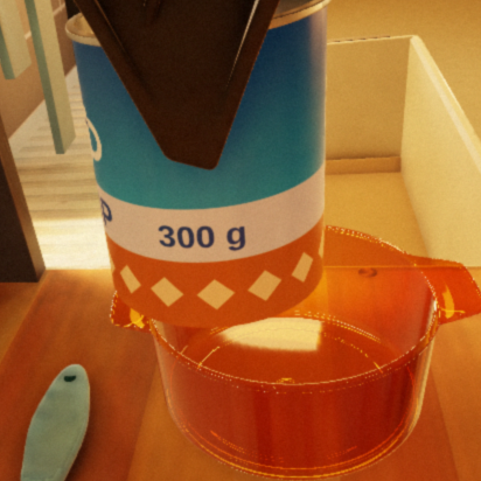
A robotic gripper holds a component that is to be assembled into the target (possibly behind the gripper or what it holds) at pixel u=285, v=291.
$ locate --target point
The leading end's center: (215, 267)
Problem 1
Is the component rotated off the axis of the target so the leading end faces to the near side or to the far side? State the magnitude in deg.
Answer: near side, 1°

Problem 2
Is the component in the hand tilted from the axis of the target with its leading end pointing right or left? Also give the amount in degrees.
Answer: 0°

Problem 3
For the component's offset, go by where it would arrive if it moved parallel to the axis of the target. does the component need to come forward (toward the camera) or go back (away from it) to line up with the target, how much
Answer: forward, 11.4 mm

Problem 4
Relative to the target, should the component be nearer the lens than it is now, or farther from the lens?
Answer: Nearer

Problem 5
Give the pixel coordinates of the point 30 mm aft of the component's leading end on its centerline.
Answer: (208, 179)

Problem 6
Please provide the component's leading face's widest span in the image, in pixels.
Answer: 209 px

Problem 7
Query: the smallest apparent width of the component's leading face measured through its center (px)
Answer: 108 px

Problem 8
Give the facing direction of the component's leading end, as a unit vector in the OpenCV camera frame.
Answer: [0.15, 0.85, 0.50]

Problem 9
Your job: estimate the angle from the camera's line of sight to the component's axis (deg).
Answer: 59°

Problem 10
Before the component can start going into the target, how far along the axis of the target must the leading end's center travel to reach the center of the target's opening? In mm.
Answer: 2.5 mm

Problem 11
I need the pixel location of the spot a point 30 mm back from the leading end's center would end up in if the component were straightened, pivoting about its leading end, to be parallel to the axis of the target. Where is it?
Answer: (208, 180)

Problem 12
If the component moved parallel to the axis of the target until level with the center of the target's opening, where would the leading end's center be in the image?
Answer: (215, 273)
